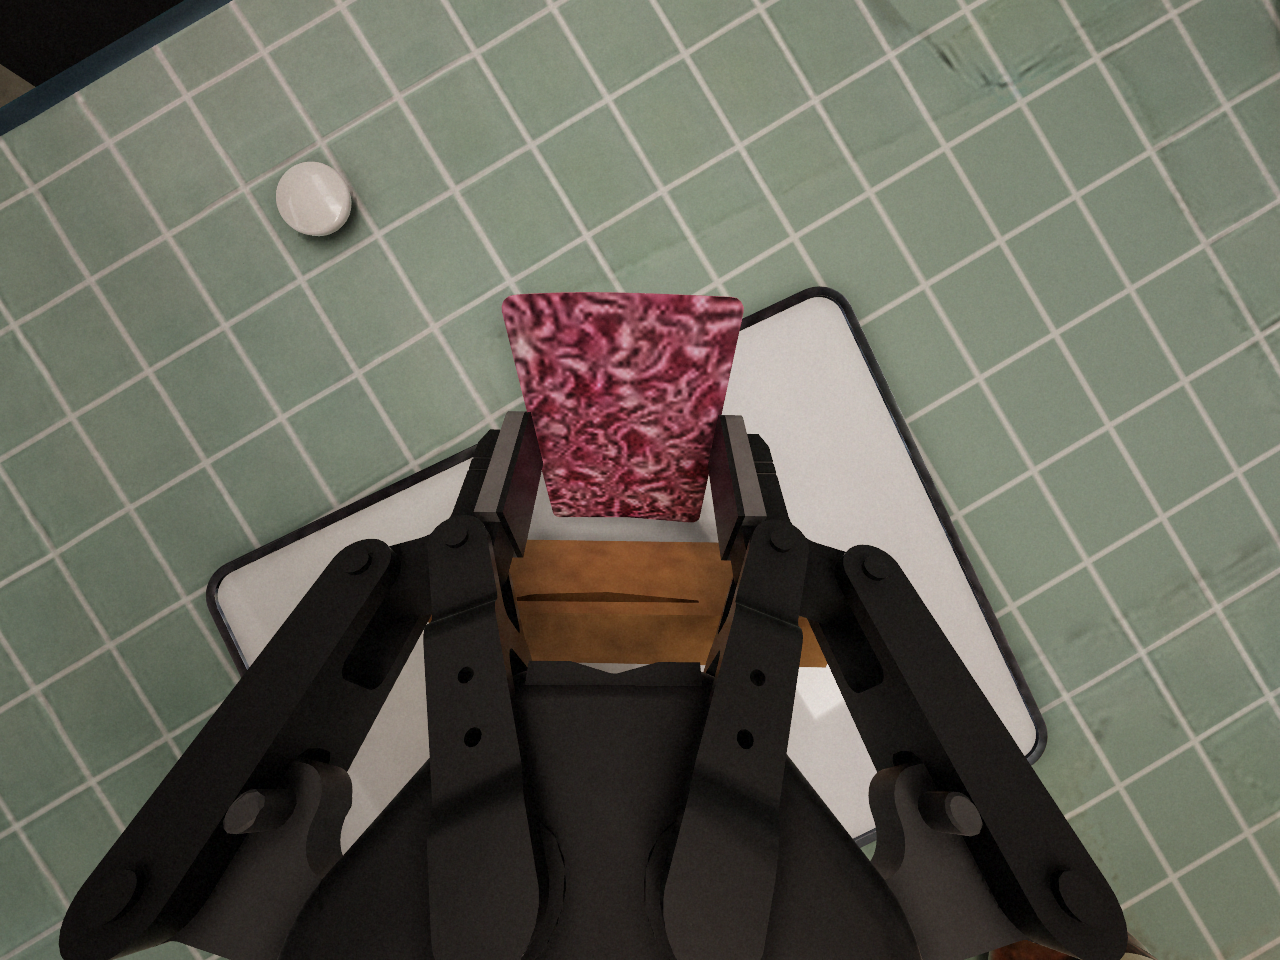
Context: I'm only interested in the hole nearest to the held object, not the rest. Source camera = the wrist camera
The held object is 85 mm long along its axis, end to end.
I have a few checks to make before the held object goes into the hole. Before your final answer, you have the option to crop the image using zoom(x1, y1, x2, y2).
zoom(310, 140, 810, 640)
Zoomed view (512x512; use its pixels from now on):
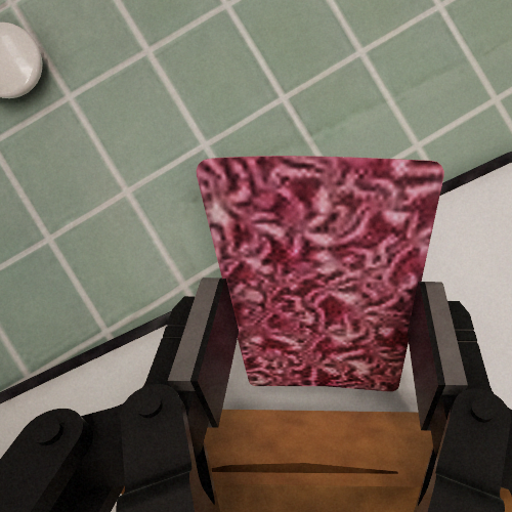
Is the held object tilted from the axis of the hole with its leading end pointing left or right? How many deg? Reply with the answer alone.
0°
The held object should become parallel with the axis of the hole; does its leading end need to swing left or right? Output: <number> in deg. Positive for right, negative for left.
0
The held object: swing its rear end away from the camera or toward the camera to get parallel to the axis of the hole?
Away
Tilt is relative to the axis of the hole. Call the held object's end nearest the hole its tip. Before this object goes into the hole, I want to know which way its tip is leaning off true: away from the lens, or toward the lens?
Away from the lens
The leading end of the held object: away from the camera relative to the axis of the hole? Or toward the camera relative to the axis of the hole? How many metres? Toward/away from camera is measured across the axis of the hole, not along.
Away, 0.0342 m
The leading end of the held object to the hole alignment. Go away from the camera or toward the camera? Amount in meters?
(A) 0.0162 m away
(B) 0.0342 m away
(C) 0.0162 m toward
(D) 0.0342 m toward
D
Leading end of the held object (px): [324, 387]
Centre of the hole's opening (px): [304, 467]
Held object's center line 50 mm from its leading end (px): [322, 283]
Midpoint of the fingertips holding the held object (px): [322, 309]
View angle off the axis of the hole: 44°
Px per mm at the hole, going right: 3.2
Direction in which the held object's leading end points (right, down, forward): [-0.02, 0.67, 0.74]
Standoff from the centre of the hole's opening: 0.0059 m
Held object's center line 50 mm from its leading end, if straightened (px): [321, 258]
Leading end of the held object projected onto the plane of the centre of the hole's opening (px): [324, 400]
